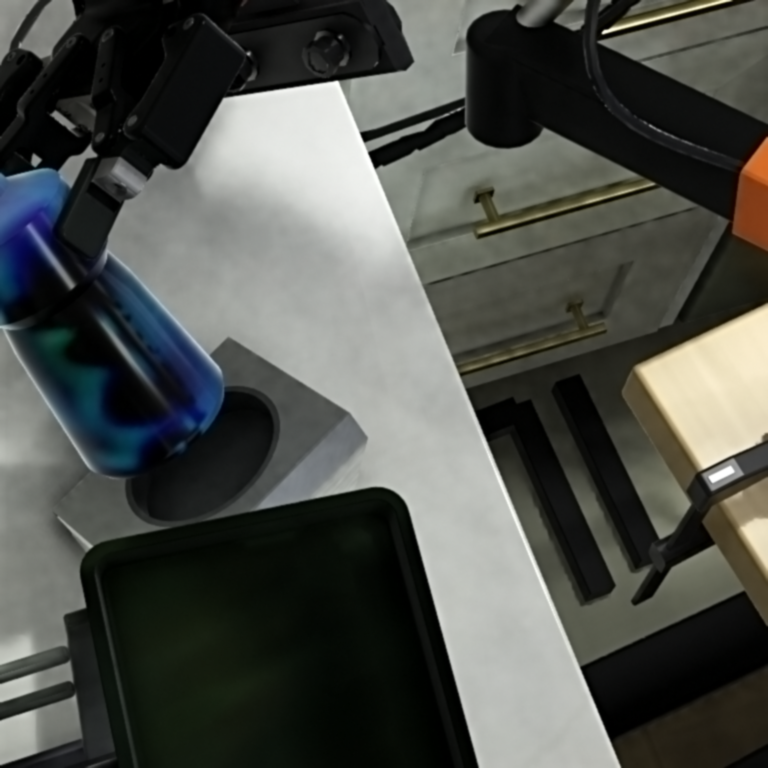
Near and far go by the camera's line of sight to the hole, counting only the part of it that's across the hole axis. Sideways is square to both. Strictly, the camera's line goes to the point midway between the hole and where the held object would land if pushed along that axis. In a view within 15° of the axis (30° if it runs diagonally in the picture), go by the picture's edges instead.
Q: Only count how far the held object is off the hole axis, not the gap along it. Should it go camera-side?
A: Yes.
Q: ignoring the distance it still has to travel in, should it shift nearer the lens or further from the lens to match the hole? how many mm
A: nearer the lens, 7.4 mm
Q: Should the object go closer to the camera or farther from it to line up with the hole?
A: Closer
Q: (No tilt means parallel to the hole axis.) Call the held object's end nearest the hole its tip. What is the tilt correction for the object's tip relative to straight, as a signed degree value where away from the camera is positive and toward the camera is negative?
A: +10°
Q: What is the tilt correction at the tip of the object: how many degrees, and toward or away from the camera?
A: 10° away from the camera
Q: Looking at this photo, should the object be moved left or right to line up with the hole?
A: It should be moved right.
